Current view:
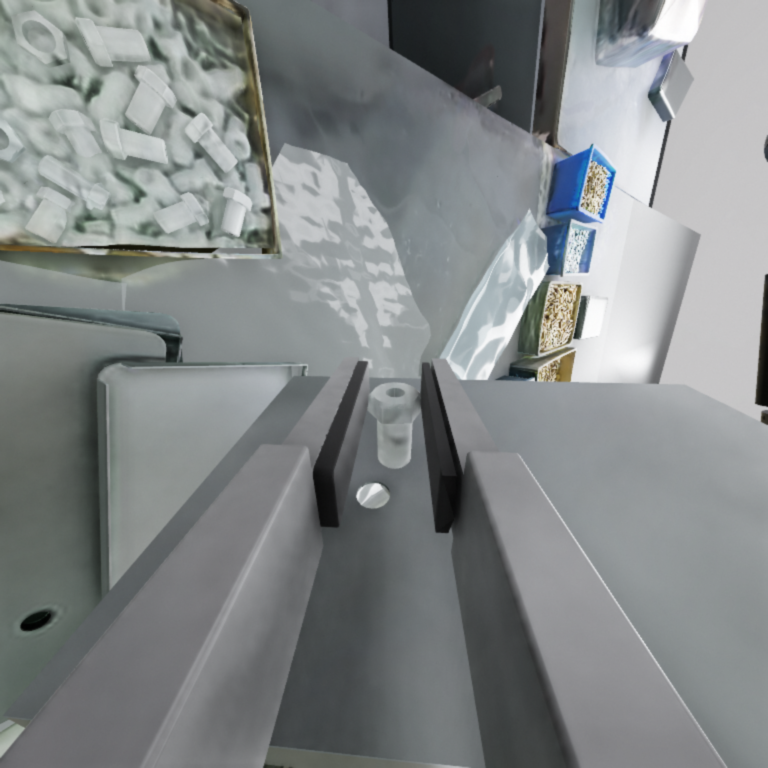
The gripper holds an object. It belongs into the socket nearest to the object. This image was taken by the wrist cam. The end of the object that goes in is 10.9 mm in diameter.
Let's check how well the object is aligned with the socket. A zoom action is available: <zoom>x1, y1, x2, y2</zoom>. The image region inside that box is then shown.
<zoom>290, 380, 480, 570</zoom>
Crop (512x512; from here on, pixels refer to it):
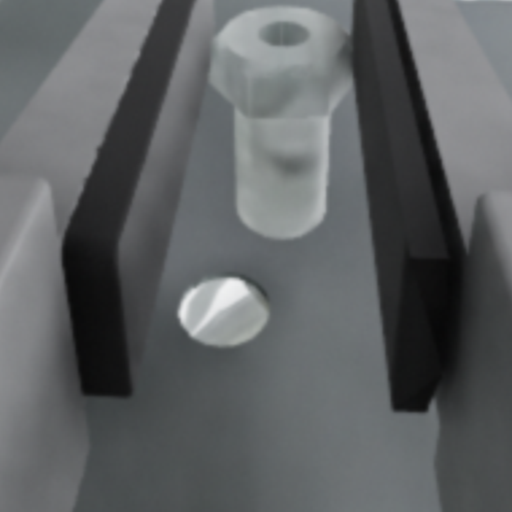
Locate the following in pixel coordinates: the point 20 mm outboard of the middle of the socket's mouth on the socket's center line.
(219, 182)
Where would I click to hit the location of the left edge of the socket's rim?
(179, 308)
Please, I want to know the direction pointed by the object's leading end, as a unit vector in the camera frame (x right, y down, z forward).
[0.00, 0.89, 0.45]
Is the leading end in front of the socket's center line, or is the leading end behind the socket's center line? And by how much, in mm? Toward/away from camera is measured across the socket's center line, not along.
4.9 mm behind
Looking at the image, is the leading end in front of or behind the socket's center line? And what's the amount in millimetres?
4.9 mm behind
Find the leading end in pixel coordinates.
(280, 210)
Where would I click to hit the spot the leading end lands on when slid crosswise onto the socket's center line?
(221, 239)
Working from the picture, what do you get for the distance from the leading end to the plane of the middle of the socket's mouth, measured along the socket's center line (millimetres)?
11.4
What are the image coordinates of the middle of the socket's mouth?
(224, 308)
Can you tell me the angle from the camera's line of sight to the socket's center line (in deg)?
41
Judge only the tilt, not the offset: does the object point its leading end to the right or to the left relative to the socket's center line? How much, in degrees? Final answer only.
0°
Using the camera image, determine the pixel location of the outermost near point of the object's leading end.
(282, 242)
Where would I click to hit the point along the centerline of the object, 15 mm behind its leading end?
(282, 110)
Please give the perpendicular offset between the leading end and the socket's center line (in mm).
8.7
